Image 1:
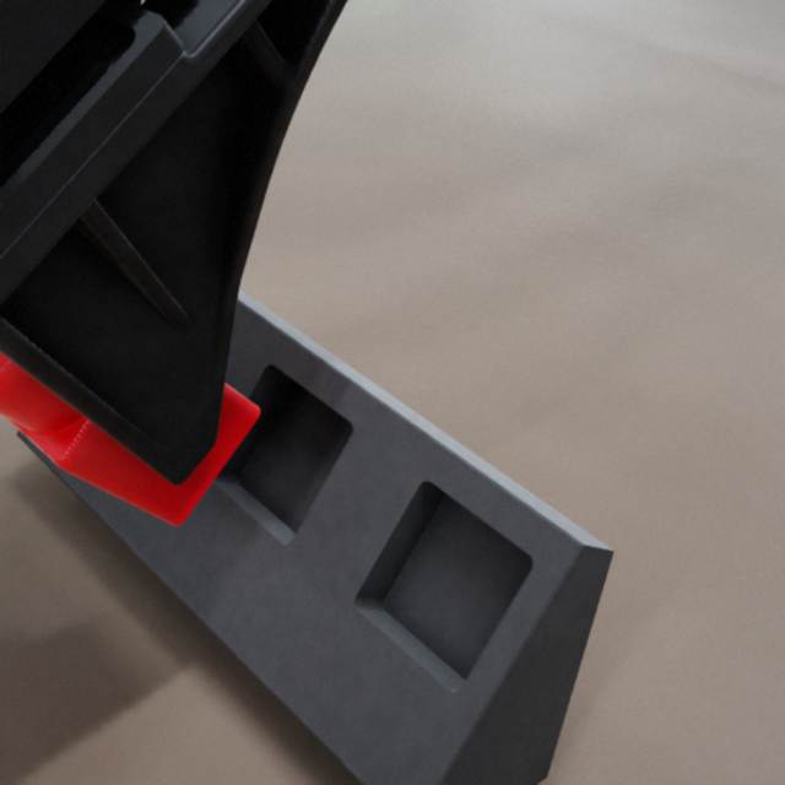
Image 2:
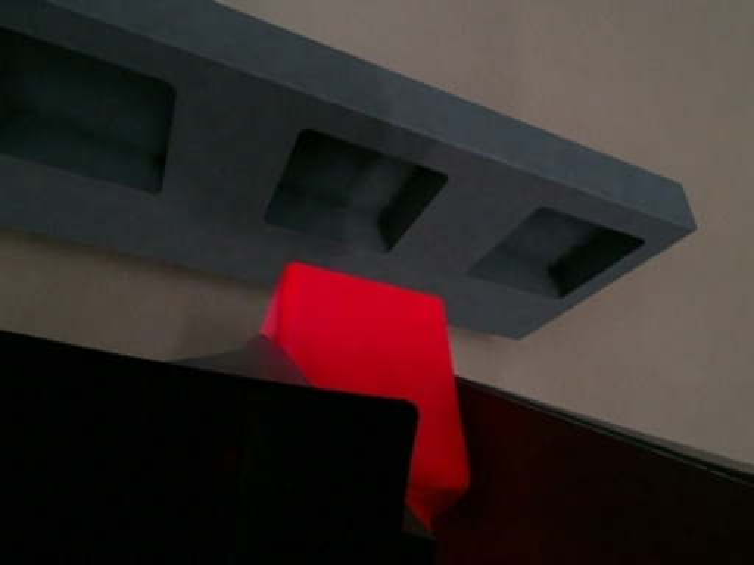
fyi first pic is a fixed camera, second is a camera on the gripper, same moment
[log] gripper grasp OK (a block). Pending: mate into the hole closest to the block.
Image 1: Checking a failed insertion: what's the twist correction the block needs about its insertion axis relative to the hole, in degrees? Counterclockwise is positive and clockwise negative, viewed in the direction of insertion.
-2°

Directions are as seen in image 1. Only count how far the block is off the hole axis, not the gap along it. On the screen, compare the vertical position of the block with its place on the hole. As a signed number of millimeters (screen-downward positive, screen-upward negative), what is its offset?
+2 mm

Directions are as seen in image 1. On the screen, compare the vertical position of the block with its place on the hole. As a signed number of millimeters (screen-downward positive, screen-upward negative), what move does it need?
-2 mm

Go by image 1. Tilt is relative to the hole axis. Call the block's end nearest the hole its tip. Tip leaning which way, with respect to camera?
Away from the camera.

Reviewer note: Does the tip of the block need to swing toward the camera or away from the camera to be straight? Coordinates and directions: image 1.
The tip needs to swing 2° toward the camera.

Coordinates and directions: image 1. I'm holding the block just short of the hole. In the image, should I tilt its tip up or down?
Up
